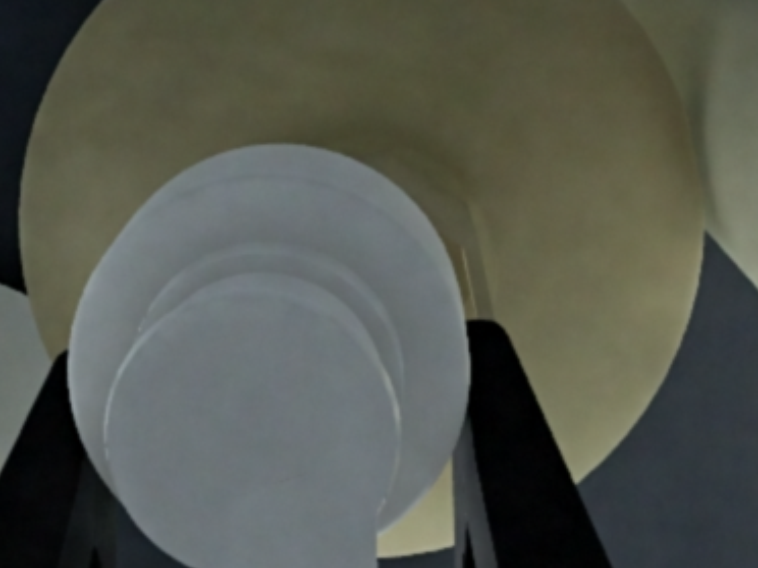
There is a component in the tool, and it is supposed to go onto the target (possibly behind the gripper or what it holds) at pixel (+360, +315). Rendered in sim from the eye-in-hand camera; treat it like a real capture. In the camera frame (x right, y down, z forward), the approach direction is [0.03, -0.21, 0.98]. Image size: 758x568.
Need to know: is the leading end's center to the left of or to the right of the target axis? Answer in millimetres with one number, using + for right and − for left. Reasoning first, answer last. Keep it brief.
Leading end at (280, 324), target at (360, 315)
Gap along the axis ≈ 9.8 mm
Pushed straight on, it lands at (285, 295)
Its miss has a component of 74.9 px left
Scale that way ≈ 11.59 px/mm
Offset = 74.9 / 11.59 = 6.5 mm
So: -6.5
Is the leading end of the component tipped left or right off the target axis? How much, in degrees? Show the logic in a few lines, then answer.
Leading end at (280, 324)
30 mm back along its center line: (259, 405)
If it were straight, that would be at (261, 438)
The difference has a component of 1.6 px left
At about 15.22 px/mm, that's 1.6 / 15.22 = 0.1 mm
Its rear end leans asin(0.1 / 30) = 0° that way
So: 0°
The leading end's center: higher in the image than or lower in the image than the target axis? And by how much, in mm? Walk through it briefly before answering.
Leading end at (280, 324), target at (360, 315)
Gap along the axis ≈ 9.8 mm
Pushed straight on, it lands at (285, 295)
Its miss has a component of 19.0 px toward the top of the picture
Scale that way ≈ 11.25 px/mm
Offset = 19.0 / 11.25 = 1.7 mm
So: Higher, 1.7 mm
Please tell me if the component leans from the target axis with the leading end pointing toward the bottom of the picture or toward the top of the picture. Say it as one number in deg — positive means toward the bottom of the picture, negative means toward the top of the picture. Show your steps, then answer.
Leading end at (280, 324)
30 mm back along its center line: (259, 405)
If it were straight, that would be at (261, 438)
The difference has a component of 32.2 px toward the top of the picture
At about 14.59 px/mm, that's 32.2 / 14.59 = 2.2 mm
Its rear end leans asin(2.2 / 30) = 4° that way, so its leading end points toward the bottom of the picture
So: 4
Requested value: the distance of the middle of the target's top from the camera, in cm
16.4 cm
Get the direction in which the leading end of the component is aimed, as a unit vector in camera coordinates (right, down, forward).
[0.04, -0.14, 0.99]
